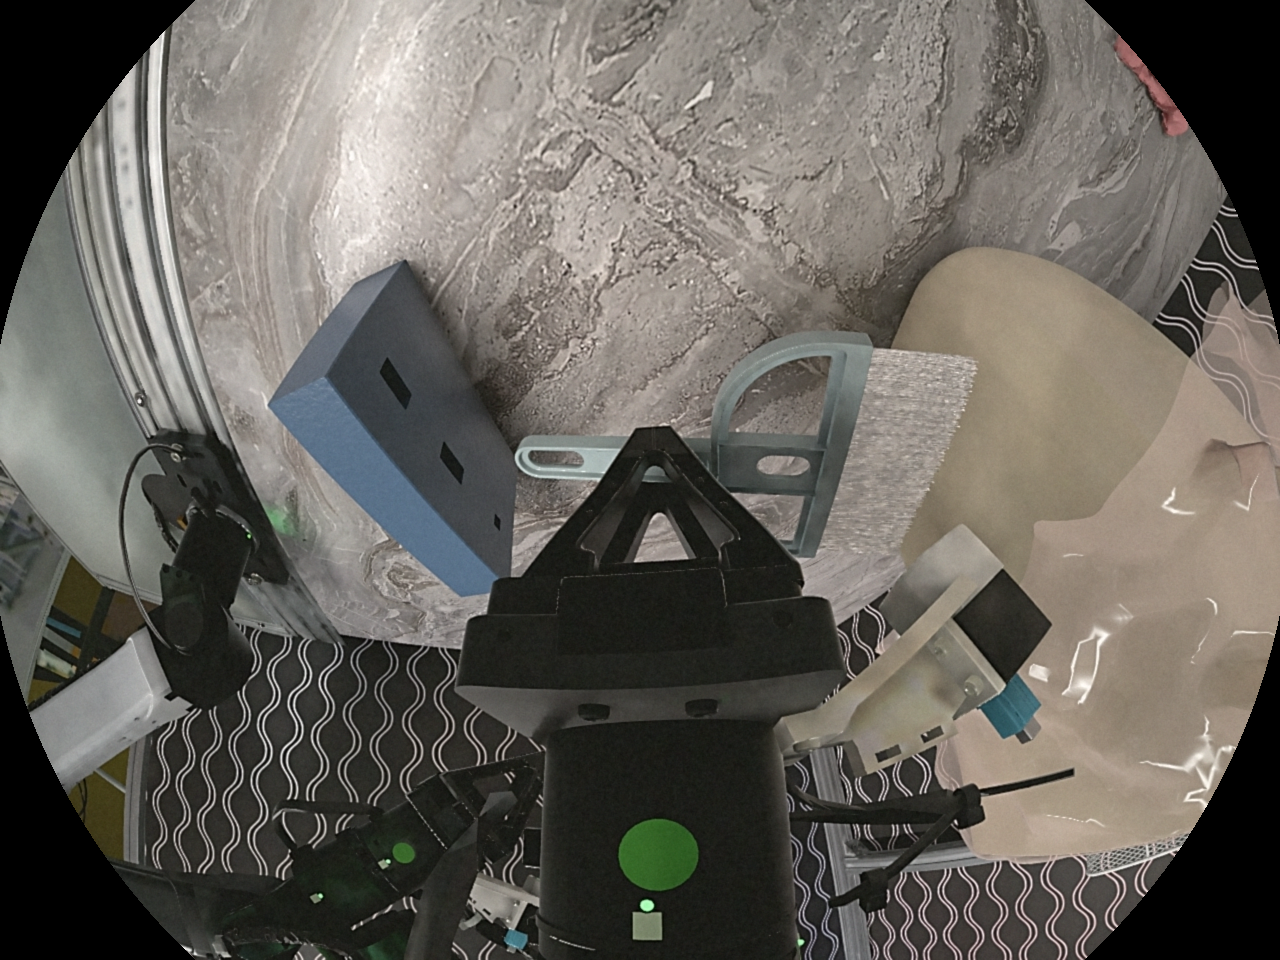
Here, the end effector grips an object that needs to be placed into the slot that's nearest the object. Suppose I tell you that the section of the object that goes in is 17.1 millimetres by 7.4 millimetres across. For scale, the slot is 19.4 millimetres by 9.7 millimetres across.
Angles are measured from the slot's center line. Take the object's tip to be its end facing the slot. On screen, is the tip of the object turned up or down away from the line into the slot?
up
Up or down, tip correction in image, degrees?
Down 13°
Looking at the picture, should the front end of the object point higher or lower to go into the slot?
lower
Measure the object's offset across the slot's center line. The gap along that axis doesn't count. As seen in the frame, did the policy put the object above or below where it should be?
Below
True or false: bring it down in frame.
False
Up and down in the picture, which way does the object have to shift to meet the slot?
Up
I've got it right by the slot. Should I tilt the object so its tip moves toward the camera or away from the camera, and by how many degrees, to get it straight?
Tip toward the camera, 10°
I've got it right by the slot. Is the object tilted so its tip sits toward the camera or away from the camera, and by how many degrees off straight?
Tip away from the camera, 10°
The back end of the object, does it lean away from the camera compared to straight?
No
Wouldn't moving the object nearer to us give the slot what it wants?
No
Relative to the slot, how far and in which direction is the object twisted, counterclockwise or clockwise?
It's twisted 5° clockwise.
